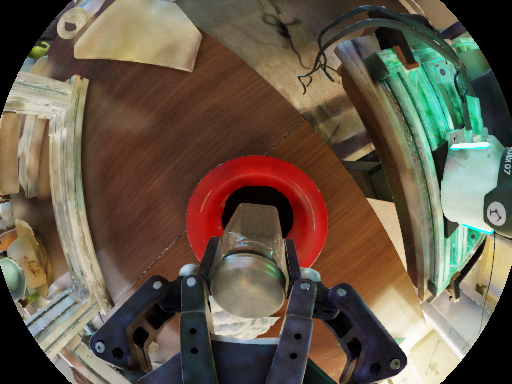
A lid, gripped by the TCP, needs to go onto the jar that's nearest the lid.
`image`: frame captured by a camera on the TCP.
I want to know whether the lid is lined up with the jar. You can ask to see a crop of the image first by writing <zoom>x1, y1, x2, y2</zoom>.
<zoom>190, 210, 310, 330</zoom>
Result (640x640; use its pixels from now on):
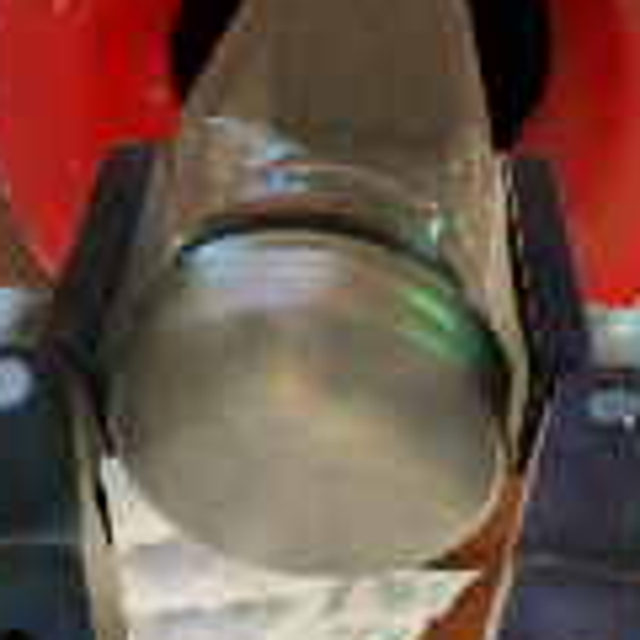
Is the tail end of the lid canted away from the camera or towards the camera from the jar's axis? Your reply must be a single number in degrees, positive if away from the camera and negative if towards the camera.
6.1
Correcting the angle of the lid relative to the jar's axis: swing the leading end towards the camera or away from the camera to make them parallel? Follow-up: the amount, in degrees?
away, 6.1 deg
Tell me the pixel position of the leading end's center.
(318, 390)
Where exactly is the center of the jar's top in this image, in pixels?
(316, 366)
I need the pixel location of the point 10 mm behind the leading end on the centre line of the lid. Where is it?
(312, 450)
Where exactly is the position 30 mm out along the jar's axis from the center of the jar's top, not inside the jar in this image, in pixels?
(295, 540)
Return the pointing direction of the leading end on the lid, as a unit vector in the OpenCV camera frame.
[0.04, -0.26, 0.97]
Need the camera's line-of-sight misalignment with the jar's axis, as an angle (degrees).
36.2 deg
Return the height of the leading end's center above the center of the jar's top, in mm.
4.3 mm
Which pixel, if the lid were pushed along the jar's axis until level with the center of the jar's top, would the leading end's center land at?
(320, 369)
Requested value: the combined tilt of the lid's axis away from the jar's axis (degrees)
6.1 deg
